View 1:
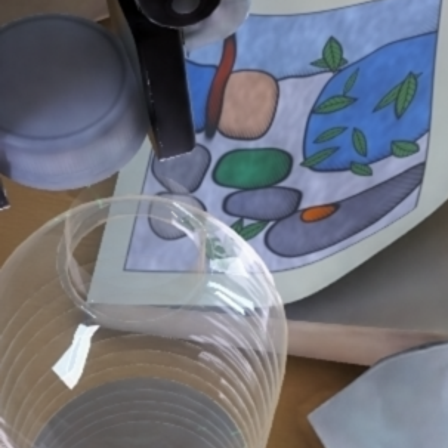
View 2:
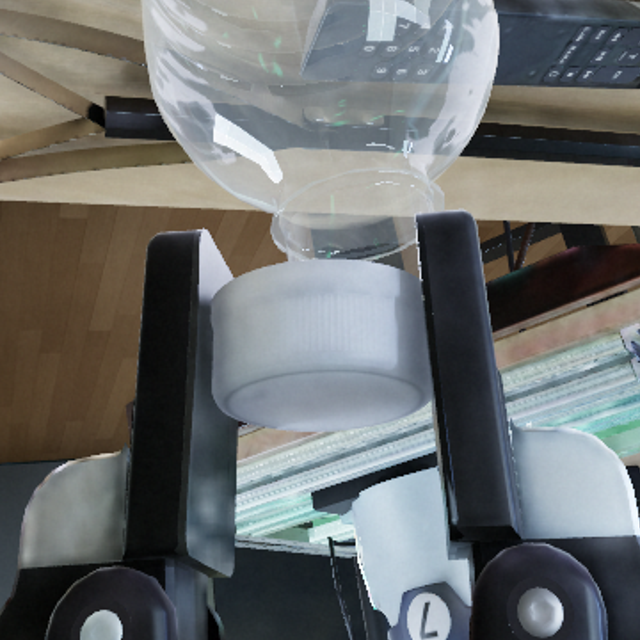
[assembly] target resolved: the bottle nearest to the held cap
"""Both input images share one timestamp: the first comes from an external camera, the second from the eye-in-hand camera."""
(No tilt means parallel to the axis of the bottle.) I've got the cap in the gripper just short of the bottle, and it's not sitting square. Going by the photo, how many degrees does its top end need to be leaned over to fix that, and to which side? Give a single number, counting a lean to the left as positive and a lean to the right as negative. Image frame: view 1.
-6.9°
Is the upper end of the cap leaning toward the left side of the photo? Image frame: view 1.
Yes
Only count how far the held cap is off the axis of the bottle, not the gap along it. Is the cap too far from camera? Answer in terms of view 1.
Yes
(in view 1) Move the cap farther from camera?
No
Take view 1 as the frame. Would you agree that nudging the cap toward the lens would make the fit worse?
No
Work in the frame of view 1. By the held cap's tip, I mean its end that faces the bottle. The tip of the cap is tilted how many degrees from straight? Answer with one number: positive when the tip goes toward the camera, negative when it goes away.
-2.1°
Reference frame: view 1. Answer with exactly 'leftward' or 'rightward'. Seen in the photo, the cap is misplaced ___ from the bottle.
leftward
